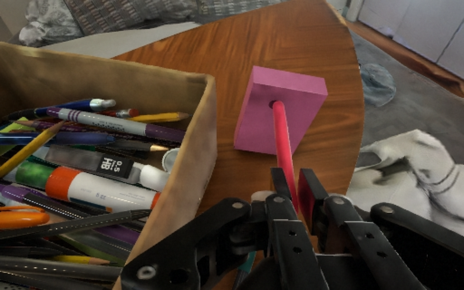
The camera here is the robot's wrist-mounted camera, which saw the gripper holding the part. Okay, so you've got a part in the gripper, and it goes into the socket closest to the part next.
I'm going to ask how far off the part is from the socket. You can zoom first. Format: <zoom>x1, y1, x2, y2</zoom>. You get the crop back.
<zoom>240, 50, 340, 150</zoom>
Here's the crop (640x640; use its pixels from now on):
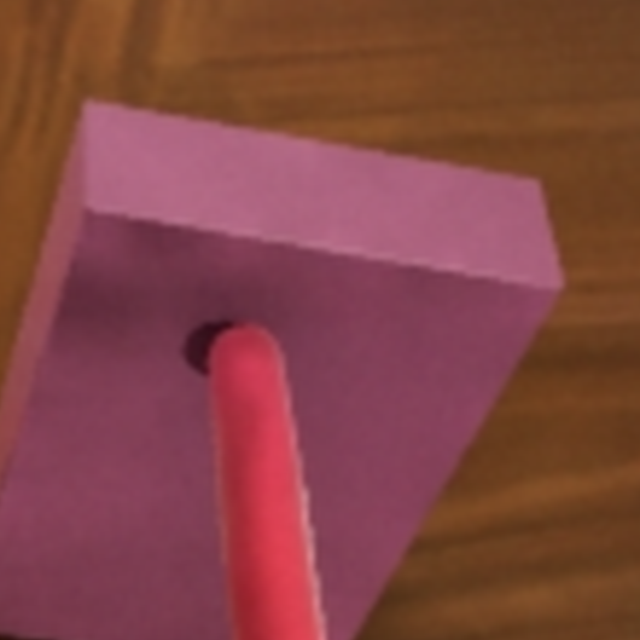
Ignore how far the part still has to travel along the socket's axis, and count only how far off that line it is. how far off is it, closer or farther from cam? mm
closer, 9.6 mm
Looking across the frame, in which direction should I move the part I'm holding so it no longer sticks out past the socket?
To the left.
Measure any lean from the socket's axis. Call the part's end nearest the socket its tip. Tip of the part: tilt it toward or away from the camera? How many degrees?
Toward, 4.2°
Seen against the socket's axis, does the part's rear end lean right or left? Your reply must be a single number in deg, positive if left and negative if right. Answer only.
-1.4
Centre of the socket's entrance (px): (222, 349)
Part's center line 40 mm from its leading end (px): (270, 575)
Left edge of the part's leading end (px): (210, 348)
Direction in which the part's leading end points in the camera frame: [0.04, -0.73, 0.68]
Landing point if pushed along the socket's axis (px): (239, 293)
